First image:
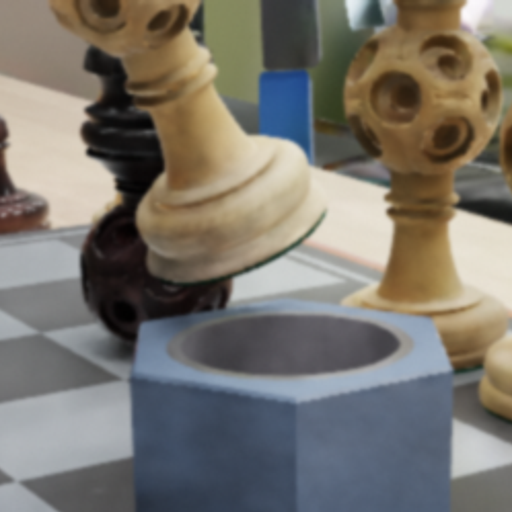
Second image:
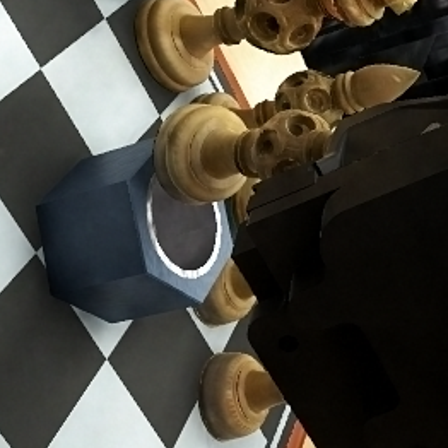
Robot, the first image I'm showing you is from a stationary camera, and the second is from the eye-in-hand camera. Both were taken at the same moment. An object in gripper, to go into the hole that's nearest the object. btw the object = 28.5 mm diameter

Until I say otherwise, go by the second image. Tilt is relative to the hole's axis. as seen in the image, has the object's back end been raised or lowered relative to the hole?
it's been lowered.

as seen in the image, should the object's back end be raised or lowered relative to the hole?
it should be raised.

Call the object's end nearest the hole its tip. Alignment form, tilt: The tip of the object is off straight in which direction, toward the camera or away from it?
The tip is off straight by 21.5° away from the camera.

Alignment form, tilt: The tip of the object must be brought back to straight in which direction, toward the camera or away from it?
The tip must be brought back 21.5° toward the camera.

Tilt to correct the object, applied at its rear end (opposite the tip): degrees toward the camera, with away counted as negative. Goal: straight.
-21.5°

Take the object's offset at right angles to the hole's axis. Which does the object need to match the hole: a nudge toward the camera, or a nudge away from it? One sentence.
It needs a nudge away from the camera.

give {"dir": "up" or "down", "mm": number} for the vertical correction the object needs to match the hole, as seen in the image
{"dir": "down", "mm": 16.7}

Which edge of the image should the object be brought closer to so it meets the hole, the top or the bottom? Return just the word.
bottom

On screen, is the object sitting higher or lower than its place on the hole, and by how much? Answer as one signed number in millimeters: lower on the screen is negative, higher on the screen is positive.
+16.7 mm
